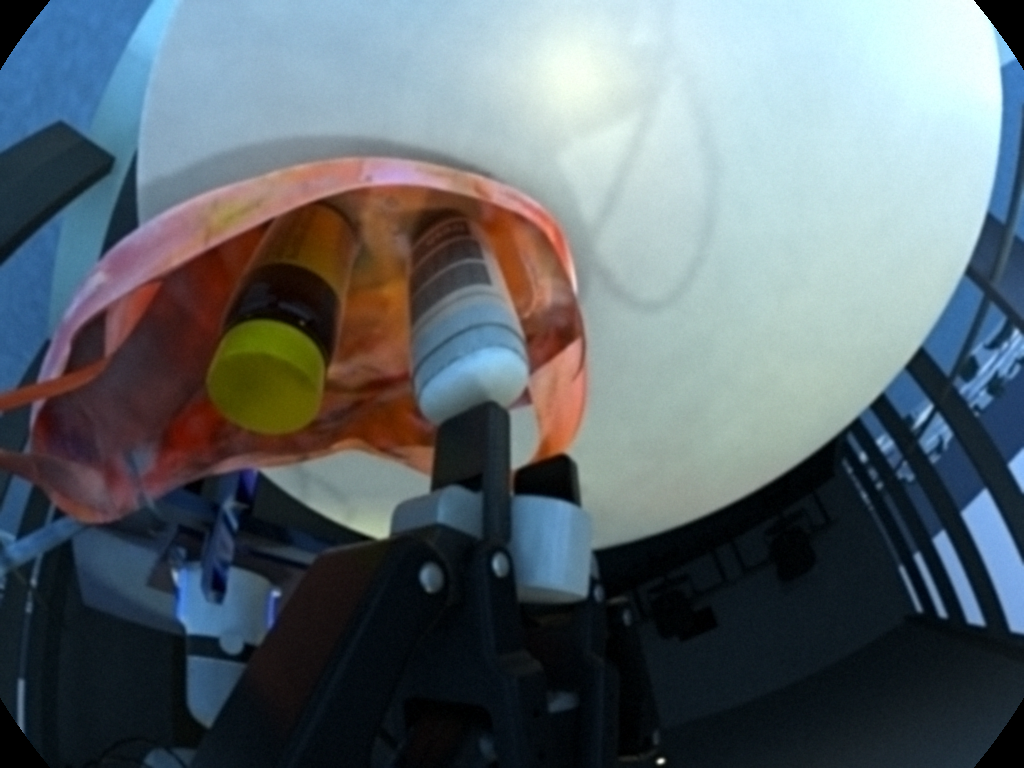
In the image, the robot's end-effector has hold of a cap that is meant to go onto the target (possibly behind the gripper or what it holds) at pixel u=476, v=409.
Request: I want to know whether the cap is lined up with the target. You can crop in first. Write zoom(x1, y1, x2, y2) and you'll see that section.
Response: zoom(410, 360, 640, 590)
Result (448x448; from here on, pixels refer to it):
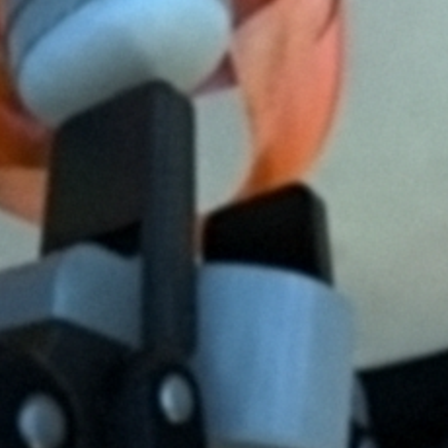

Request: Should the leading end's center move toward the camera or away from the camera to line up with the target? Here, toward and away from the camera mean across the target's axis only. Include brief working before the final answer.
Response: Leading end at [199, 309], target at [130, 97]
Gap along the axis ≈ 38.1 mm
Pushed straight on, it lands at [152, 99]
Its miss has a component of 7.1 px away from the camera
Scale that way ≈ 3.8 px/mm
Offset = 7.1 / 3.8 = 1.9 mm
Answer: Toward

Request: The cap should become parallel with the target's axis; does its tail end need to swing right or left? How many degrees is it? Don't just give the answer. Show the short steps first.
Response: Leading end at [199, 309]
10 mm back along its center line: [189, 377]
If it were straight, that would be at [214, 374]
The difference has a component of 24.8 px left
At about 7.48 px/mm, that's 24.8 / 7.48 = 3.3 mm
Its tail end leans asin(3.3 / 10) = 19° that way, so its leading end points right
Answer: Right, 19 degrees

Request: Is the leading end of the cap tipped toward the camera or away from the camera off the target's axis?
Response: Toward

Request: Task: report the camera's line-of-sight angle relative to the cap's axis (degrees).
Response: 73 degrees

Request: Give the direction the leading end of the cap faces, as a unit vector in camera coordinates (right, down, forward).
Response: [0.13, -0.80, 0.58]
